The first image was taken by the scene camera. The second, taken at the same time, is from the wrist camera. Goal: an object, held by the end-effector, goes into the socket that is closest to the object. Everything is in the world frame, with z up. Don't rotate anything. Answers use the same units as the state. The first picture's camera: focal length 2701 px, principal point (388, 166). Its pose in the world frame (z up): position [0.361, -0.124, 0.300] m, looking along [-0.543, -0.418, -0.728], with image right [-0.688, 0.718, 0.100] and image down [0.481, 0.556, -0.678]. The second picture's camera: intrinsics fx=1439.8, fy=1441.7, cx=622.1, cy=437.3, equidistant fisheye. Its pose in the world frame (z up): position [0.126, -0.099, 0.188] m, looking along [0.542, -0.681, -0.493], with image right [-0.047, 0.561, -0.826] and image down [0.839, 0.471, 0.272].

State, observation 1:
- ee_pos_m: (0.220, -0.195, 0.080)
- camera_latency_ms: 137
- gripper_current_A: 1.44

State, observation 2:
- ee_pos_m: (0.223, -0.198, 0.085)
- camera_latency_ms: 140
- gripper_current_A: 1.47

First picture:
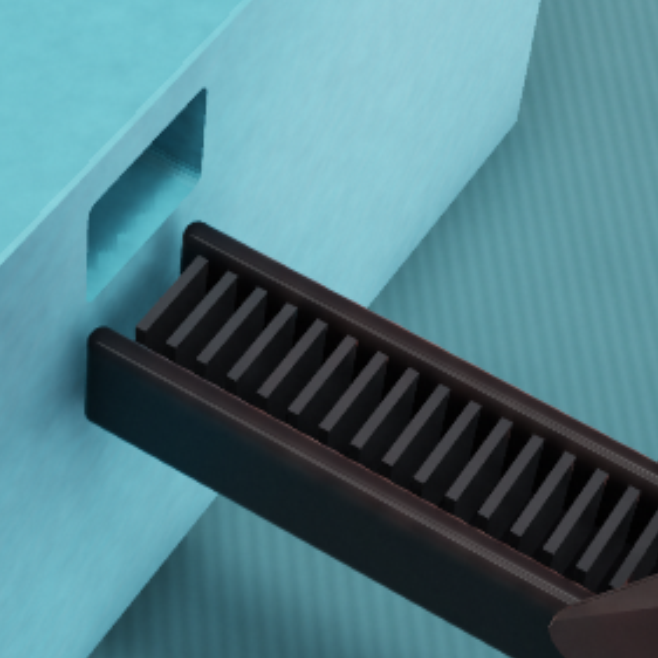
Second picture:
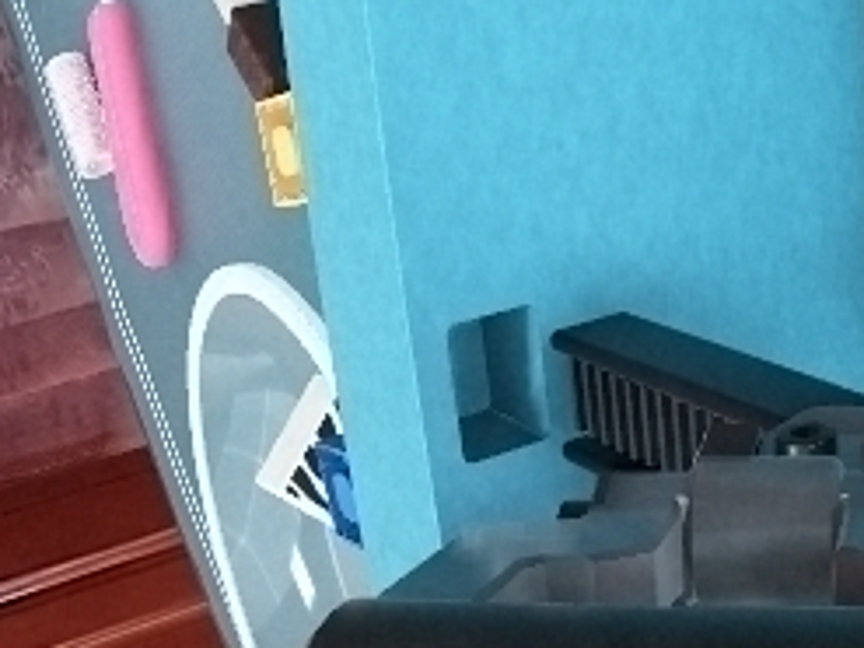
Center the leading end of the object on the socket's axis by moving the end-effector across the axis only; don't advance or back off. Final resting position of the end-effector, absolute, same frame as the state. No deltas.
(0.220, -0.199, 0.099)

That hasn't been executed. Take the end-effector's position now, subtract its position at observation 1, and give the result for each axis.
(0.003, -0.003, 0.005)
